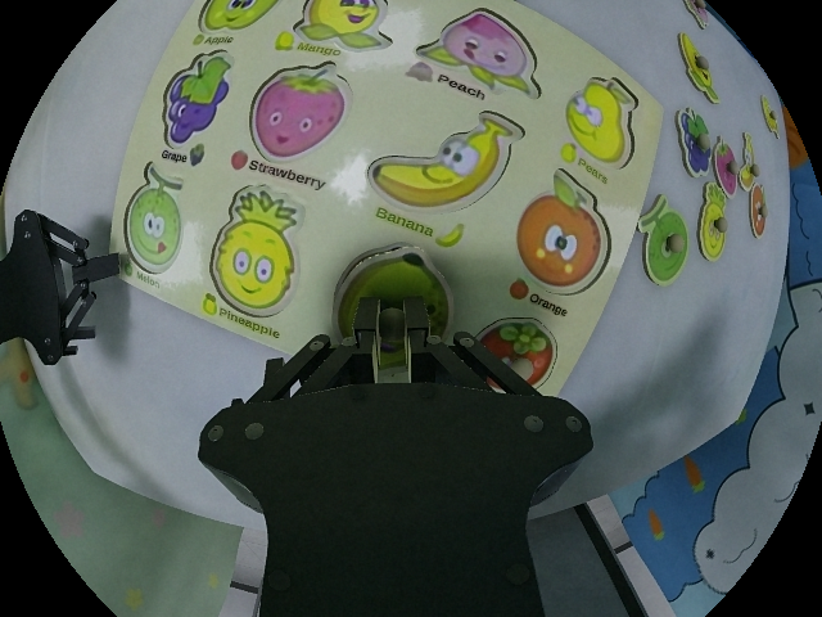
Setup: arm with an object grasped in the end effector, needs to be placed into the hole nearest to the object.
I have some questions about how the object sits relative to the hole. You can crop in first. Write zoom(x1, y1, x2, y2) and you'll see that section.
zoom(260, 210, 480, 430)
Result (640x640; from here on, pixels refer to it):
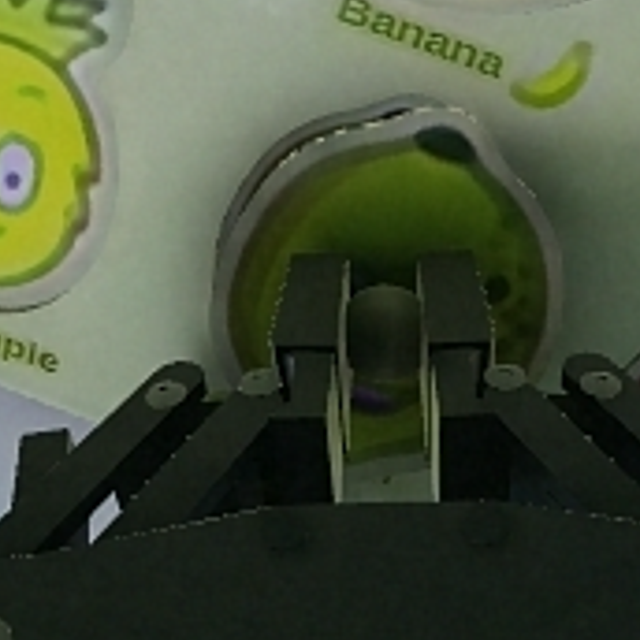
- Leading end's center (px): [386, 304]
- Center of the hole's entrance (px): [368, 274]
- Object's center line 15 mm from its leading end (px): [386, 345]
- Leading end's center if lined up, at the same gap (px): [366, 308]
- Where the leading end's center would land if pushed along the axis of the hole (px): [387, 270]
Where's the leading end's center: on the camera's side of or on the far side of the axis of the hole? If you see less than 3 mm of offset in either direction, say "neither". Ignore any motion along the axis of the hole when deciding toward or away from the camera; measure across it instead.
neither
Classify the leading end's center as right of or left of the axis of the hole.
Right
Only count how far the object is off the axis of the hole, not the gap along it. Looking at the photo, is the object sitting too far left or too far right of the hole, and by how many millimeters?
Too far right, 2.9 mm
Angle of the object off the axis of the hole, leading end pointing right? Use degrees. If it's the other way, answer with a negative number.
0
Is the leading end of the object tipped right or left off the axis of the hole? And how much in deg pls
0°
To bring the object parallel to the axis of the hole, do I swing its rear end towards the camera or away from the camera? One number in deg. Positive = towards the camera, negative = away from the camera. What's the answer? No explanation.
1
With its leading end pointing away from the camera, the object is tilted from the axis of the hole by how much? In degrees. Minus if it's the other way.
-1
